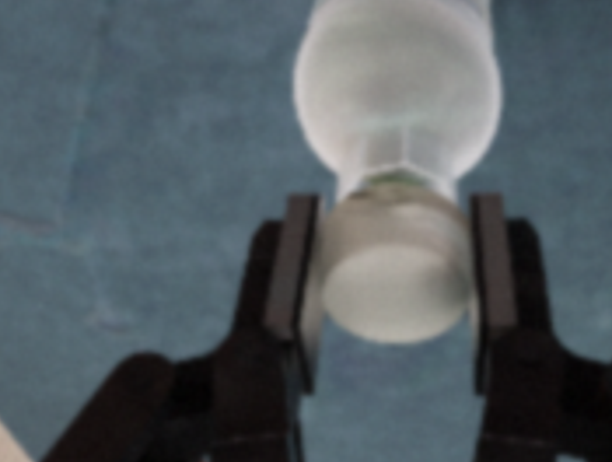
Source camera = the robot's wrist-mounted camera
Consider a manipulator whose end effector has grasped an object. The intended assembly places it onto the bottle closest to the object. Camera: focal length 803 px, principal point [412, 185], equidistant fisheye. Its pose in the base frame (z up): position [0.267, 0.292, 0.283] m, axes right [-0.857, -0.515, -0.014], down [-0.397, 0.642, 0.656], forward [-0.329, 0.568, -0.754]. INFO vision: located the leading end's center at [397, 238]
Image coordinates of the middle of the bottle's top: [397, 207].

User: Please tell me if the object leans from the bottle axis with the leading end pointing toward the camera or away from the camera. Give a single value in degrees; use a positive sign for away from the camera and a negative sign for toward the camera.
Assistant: -1

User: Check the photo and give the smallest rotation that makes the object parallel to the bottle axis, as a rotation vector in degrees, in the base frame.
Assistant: [1, 0, 0]

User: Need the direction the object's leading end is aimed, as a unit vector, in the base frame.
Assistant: [0.00, -0.01, -1.00]

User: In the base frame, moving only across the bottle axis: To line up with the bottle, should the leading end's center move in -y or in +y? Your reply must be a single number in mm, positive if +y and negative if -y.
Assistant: -1.6

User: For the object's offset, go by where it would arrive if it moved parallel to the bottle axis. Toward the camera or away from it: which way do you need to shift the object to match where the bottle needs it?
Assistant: Toward

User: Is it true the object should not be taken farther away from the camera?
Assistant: Yes

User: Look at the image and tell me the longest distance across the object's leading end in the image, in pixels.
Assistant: 148

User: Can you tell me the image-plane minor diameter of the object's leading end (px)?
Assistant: 104

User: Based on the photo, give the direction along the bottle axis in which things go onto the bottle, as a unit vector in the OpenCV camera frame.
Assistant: [0.01, -0.66, 0.75]

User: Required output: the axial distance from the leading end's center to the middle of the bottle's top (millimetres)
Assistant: 7.6

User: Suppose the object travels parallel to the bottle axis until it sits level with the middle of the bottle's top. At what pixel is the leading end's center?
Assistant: [398, 214]

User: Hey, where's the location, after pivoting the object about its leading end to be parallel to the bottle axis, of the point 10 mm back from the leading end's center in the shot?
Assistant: [395, 273]
